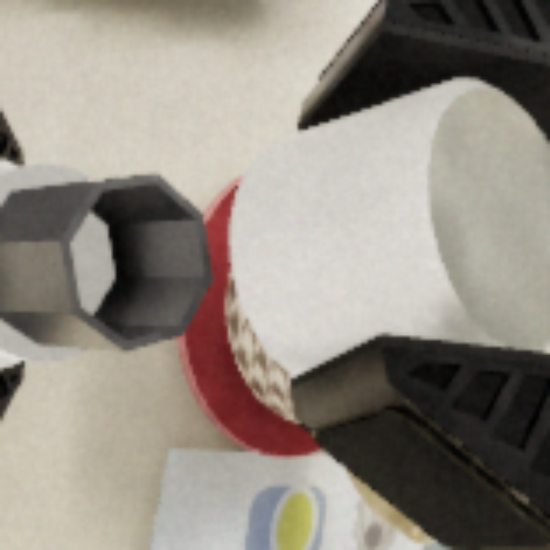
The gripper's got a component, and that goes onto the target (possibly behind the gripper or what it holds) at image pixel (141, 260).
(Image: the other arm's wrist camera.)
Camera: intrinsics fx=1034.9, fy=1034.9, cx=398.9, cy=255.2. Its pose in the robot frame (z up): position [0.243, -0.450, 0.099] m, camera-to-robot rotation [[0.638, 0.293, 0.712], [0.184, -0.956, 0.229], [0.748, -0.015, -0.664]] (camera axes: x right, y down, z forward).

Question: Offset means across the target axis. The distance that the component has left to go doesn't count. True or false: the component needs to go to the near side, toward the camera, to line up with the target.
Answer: True

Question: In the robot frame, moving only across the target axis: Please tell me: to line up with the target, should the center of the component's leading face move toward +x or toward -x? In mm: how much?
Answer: 2.5 mm -x

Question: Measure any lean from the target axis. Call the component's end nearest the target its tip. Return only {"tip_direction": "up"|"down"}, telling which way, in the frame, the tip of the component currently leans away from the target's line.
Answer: {"tip_direction": "down"}

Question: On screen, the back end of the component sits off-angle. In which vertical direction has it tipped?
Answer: Up

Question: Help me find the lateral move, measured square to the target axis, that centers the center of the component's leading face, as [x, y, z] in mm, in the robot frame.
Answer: [-2.5, -0.4, 0.0]

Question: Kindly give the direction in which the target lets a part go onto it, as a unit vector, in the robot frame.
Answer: [0.00, 0.00, -1.00]

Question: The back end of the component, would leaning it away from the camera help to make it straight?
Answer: No

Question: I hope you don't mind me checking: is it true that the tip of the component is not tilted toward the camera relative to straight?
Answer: No

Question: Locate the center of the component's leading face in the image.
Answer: [326, 260]

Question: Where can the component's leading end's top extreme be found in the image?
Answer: [309, 134]

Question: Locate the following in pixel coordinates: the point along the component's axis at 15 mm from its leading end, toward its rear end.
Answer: [427, 237]

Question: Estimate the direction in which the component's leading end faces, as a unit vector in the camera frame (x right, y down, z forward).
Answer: [-0.77, 0.17, 0.61]

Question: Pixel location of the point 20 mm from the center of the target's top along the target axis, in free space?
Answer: [235, 259]

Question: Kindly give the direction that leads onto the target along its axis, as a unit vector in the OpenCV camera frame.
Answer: [-0.75, 0.02, 0.66]

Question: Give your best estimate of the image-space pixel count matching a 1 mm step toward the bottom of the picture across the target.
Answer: 7.3

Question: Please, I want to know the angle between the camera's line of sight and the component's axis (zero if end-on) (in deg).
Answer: 48.3

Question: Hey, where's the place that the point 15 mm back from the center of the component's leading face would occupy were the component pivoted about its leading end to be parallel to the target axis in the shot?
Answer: [424, 258]

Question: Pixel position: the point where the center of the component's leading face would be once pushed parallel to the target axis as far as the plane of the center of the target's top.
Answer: [157, 263]
